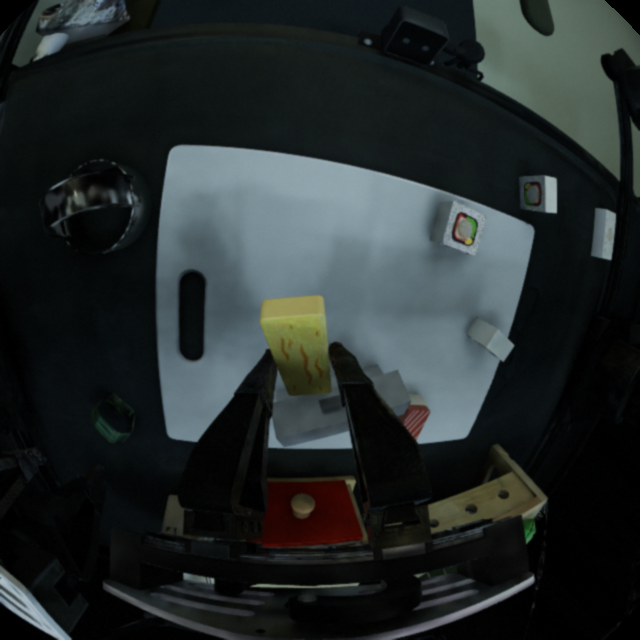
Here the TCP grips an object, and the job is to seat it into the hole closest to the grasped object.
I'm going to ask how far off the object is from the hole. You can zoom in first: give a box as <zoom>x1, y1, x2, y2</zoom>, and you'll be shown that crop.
<zoom>240, 290, 410, 460</zoom>
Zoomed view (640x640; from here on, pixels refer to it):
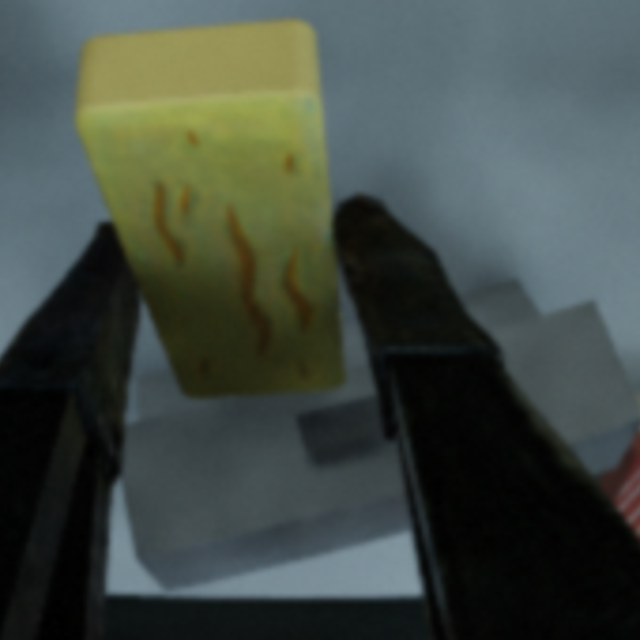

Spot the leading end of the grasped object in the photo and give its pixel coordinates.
(263, 366)

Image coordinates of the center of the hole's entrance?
(372, 424)

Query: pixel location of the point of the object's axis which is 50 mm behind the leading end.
(223, 197)

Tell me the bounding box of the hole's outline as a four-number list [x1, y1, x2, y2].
[295, 378, 449, 469]

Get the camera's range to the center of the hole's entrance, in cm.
20.7 cm

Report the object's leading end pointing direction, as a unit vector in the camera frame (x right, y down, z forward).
[0.07, 0.60, 0.80]

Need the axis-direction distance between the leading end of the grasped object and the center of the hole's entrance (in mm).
32.1 mm

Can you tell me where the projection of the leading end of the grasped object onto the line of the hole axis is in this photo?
(369, 354)

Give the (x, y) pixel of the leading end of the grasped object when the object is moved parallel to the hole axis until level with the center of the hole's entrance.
(281, 434)

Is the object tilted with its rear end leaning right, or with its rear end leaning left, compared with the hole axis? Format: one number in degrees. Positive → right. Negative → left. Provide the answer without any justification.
0

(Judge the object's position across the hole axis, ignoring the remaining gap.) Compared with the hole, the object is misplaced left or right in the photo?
Left

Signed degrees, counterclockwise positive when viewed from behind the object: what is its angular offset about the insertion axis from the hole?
-11

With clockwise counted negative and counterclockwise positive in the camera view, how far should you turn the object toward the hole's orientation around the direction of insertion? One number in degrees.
+11°

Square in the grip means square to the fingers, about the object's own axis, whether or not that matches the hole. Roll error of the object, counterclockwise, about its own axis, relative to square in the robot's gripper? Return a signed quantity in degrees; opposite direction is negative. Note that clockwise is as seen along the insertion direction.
+1

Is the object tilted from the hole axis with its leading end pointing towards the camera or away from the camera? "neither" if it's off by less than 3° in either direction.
neither
